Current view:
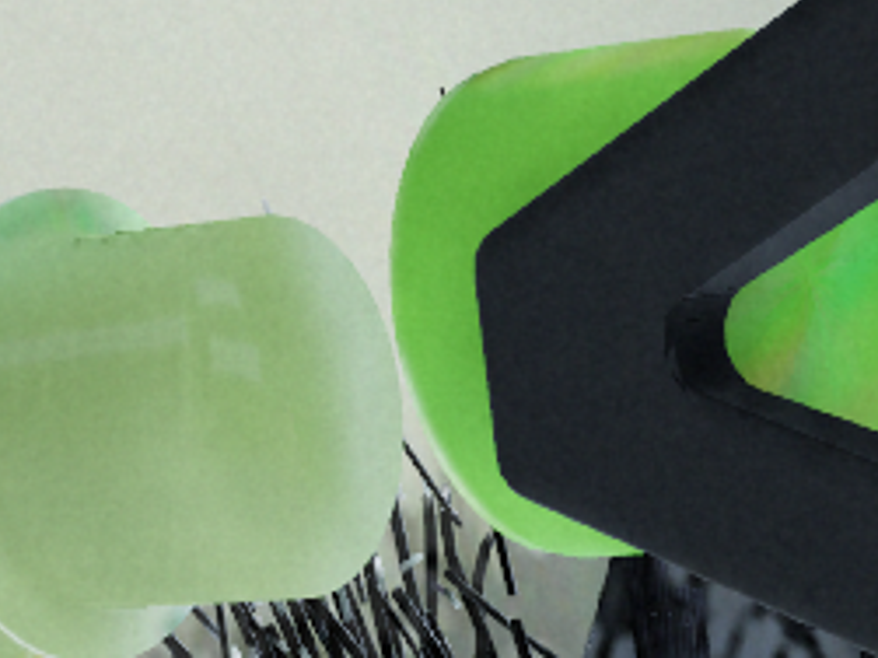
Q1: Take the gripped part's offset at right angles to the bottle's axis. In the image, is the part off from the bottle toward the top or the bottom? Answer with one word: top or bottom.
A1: top
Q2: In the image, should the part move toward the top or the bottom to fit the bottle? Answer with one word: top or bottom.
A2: bottom
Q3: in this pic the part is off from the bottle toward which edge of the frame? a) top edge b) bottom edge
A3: a
